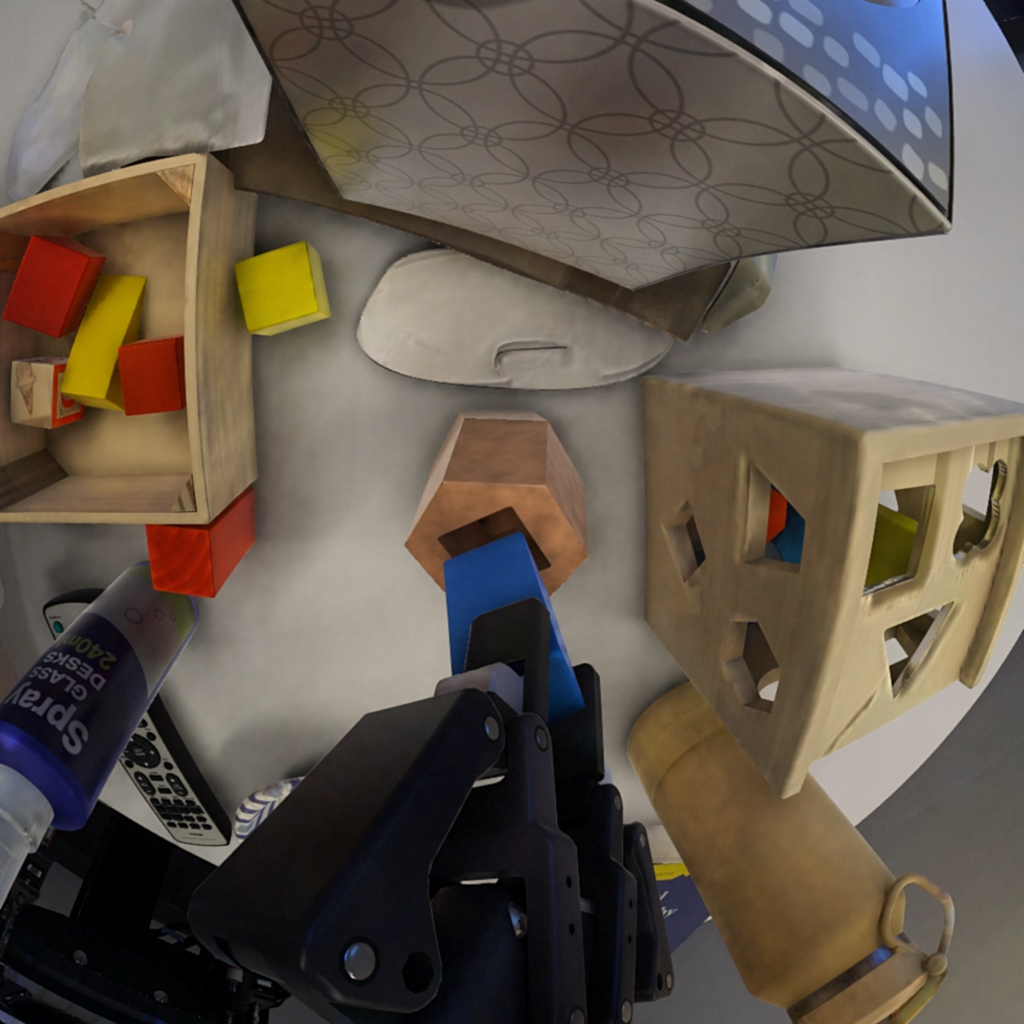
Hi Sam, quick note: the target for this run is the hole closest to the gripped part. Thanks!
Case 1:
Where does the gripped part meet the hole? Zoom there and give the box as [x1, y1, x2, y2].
[380, 460, 640, 720]
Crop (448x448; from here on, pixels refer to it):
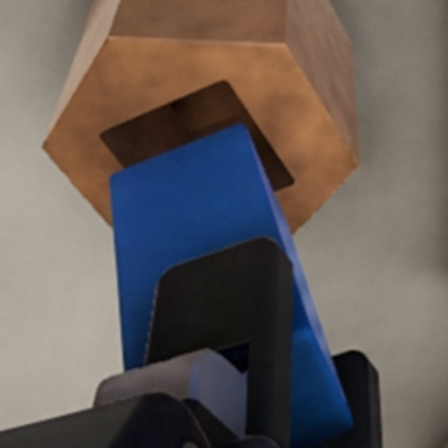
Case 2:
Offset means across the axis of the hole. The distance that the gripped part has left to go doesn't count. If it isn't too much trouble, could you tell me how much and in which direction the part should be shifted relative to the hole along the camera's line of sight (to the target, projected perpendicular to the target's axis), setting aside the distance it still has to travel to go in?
7.4 mm toward the camera
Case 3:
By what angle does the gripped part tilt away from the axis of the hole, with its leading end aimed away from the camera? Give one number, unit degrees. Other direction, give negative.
9
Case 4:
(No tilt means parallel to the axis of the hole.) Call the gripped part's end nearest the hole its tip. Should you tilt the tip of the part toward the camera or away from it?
toward
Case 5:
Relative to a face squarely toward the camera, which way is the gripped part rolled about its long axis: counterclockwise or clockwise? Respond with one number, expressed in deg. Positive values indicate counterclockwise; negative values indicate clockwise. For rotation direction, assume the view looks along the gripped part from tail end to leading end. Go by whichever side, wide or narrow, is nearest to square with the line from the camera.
12
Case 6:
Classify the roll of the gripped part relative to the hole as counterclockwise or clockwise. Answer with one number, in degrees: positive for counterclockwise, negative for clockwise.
-10
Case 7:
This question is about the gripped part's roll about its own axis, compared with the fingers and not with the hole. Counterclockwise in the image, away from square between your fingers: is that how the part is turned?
No
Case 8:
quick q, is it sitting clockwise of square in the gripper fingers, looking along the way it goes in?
yes
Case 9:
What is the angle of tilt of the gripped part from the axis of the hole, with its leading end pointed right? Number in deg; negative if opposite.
-11
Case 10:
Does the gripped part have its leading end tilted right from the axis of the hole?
No
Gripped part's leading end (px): (200, 199)
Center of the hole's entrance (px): (197, 158)
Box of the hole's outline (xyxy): [95, 78, 297, 228]
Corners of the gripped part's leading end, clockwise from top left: (106, 173), (243, 119), (288, 224), (162, 271)
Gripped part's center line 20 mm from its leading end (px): (212, 261)
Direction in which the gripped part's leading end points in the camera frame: [-0.14, -0.49, 0.86]
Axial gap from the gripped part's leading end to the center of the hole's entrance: 4.4 mm
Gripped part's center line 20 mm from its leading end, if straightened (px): (190, 270)
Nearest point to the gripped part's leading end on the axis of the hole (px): (195, 172)
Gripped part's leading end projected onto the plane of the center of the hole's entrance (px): (202, 185)
